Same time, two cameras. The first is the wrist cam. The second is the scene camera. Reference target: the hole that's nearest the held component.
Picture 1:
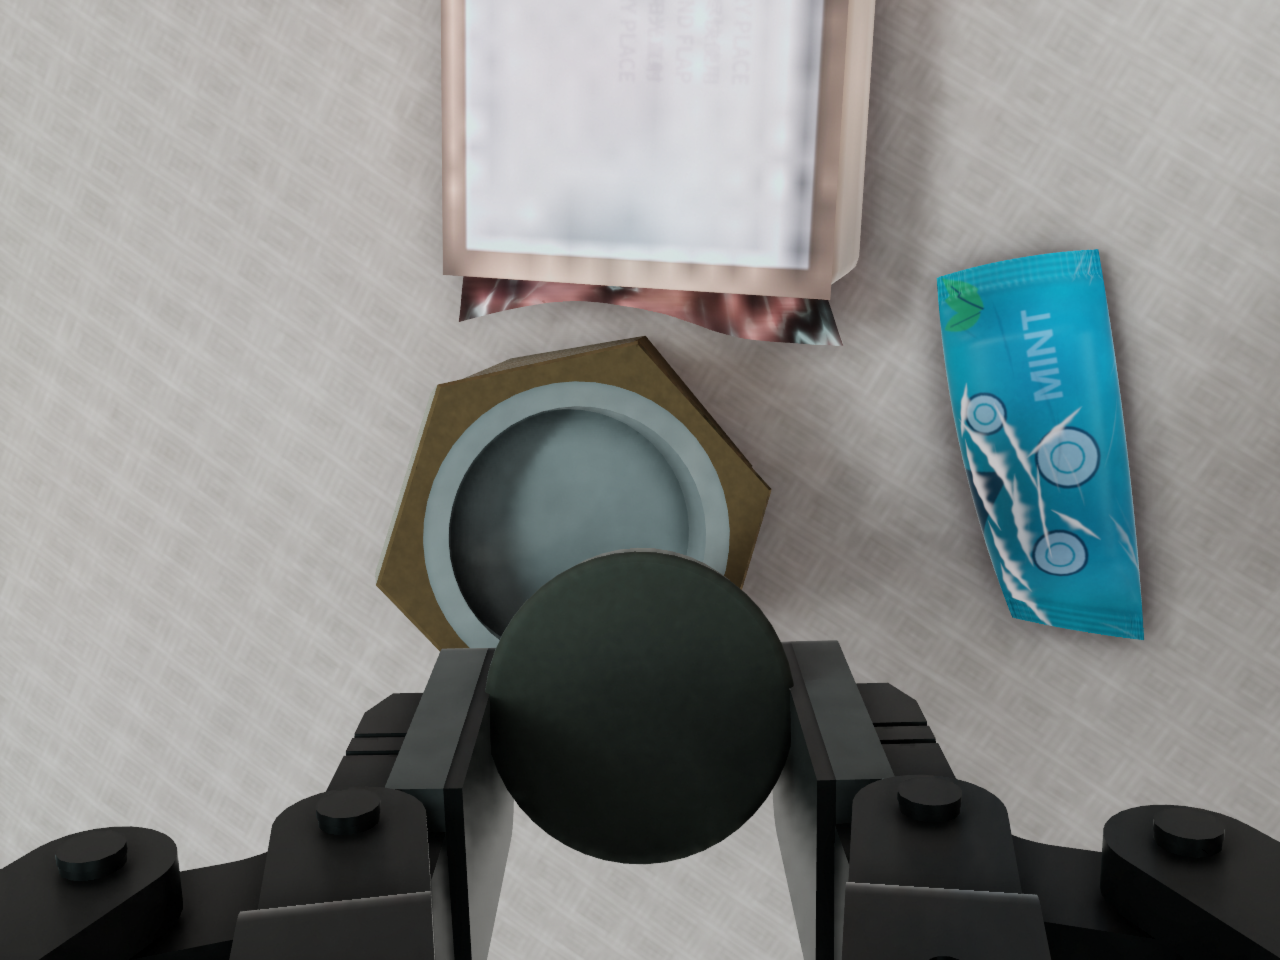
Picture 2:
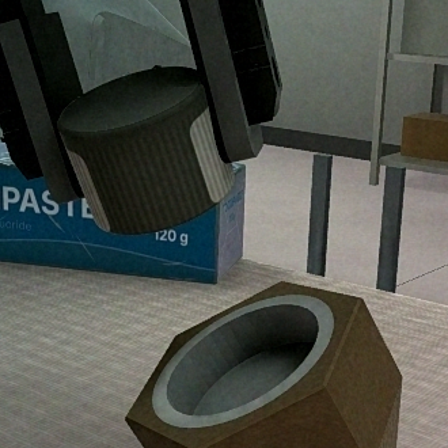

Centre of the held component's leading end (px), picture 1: [641, 682]
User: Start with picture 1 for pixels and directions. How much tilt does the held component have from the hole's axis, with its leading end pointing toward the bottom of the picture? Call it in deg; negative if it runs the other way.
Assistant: 2
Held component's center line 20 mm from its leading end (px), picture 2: [134, 110]
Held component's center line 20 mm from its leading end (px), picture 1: [639, 704]
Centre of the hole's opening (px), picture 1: [579, 536]
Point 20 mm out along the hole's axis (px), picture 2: [196, 281]
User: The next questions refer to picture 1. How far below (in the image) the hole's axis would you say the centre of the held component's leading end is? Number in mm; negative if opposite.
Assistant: 15
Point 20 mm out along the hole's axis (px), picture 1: [603, 544]
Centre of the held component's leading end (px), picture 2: [165, 197]
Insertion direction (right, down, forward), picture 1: [-0.19, -0.01, 0.98]
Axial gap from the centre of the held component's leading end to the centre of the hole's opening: 34 mm
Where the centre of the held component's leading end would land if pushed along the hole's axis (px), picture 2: [237, 322]
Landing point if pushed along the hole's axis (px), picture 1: [595, 645]
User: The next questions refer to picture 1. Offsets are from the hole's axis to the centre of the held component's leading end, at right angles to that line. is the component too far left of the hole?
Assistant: no
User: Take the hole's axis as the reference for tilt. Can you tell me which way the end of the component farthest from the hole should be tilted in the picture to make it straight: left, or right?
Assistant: Right
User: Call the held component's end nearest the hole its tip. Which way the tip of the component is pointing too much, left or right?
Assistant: It points too much to the right.
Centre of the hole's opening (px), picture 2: [241, 357]
